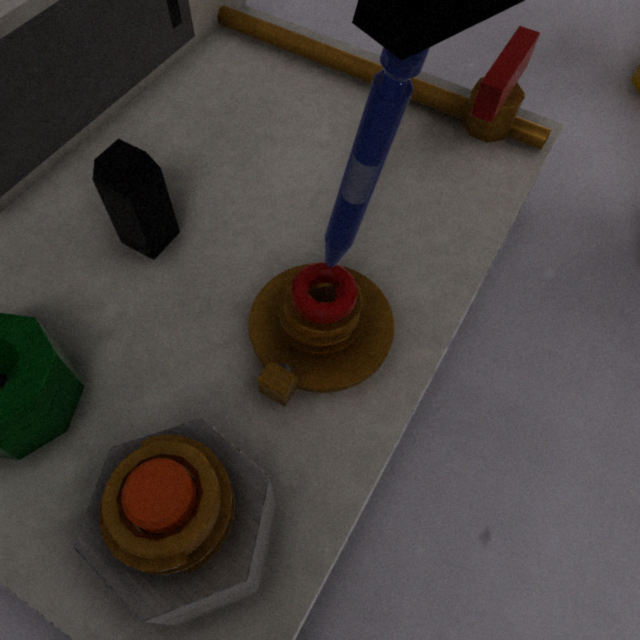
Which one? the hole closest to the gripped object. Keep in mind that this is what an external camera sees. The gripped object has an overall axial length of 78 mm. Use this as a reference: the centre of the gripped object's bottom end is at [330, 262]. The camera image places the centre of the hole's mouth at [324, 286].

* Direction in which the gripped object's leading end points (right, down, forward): [-0.18, 0.48, 0.86]
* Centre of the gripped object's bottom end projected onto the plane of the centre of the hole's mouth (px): [330, 265]
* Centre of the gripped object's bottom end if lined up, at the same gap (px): [324, 283]
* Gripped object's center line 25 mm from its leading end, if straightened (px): [335, 199]

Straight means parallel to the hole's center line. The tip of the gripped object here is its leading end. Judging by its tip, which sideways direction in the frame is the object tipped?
Left

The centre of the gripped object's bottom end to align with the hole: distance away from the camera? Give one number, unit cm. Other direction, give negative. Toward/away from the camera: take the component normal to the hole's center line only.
-0.7

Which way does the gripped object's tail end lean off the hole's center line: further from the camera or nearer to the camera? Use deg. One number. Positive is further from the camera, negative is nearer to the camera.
-0.5

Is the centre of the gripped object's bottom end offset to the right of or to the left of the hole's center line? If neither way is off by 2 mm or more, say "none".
none

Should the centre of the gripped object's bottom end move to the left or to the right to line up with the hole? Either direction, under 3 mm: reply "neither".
neither
